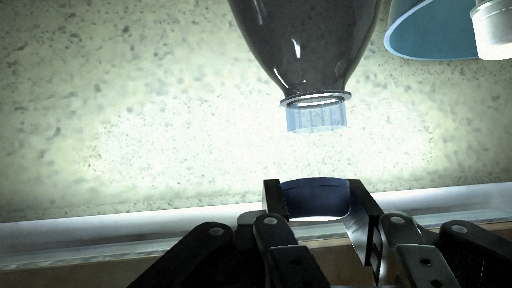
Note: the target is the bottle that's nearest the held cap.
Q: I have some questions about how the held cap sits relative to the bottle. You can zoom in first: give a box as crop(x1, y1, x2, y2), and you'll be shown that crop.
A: crop(250, 90, 400, 240)
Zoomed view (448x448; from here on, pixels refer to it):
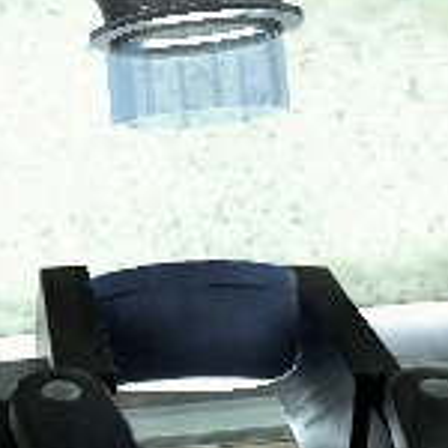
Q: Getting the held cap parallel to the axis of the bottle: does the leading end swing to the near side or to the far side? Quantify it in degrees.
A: Near side, 12 degrees
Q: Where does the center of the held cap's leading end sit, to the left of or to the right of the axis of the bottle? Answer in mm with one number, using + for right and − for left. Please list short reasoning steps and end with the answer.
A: Leading end at (186, 281), bottle at (202, 120)
Gap along the axis ≈ 23.9 mm
Pushed straight on, it lands at (173, 124)
Its miss has a component of 29.2 px left
Scale that way ≈ 6.7 px/mm
Offset = 29.2 / 6.7 = 4.4 mm
Answer: -4.4
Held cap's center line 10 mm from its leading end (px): (191, 348)
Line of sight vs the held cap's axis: 80 degrees
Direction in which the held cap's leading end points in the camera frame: [-0.03, -0.96, 0.29]
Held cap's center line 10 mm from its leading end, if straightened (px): (191, 348)
